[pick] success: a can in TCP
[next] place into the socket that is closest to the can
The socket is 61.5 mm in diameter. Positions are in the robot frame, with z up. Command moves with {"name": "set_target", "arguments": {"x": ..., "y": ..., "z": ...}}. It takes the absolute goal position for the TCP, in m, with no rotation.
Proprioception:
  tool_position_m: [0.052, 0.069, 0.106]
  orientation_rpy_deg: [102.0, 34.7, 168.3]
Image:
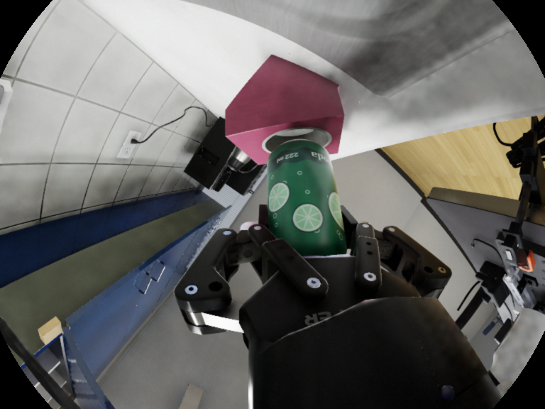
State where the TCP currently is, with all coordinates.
[0.052, 0.069, 0.106]
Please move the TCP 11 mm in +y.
{"name": "set_target", "arguments": {"x": 0.052, "y": 0.080, "z": 0.106}}
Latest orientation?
[102.0, 34.7, 168.3]
